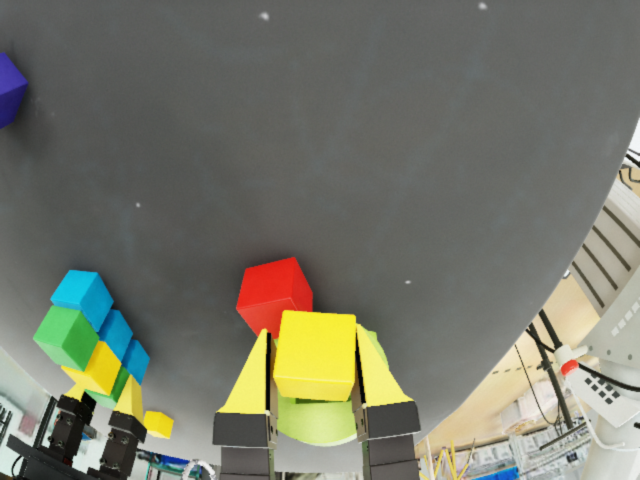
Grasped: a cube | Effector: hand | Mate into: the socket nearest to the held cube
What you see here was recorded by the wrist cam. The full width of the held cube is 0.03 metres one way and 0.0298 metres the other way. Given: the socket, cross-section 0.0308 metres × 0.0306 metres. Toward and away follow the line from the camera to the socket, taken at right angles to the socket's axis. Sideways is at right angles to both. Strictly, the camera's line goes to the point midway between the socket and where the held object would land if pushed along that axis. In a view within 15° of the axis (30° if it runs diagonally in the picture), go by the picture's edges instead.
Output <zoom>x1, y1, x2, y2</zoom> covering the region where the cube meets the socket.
<zoom>270, 320, 390, 440</zoom>
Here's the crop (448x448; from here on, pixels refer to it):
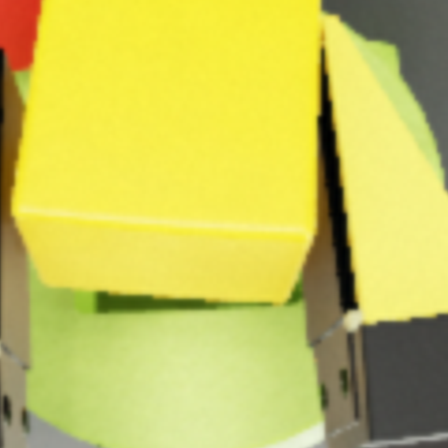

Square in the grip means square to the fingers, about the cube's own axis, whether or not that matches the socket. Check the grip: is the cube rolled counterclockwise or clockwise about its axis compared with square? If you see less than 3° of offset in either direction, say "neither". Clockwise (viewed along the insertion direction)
Clockwise

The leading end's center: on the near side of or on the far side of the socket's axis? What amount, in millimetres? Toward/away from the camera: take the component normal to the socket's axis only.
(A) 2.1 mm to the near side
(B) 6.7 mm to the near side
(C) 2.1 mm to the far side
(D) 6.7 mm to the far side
A

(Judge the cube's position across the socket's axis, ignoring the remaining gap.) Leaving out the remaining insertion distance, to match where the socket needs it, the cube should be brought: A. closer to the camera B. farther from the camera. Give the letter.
B

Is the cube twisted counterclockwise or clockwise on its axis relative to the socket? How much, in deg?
6° clockwise

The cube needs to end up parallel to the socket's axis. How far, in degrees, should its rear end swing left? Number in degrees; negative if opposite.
7

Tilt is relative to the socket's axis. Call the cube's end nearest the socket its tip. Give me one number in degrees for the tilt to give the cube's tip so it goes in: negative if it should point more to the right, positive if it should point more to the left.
-7°
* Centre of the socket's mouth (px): (184, 205)
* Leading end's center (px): (173, 185)
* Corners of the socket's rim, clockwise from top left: (77, 110), (289, 98), (302, 304), (74, 313)
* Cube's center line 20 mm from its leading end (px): (173, 128)
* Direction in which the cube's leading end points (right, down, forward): [-0.01, 0.68, 0.74]
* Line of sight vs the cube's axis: 19°
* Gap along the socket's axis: 17.2 mm
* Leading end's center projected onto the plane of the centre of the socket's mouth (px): (187, 219)
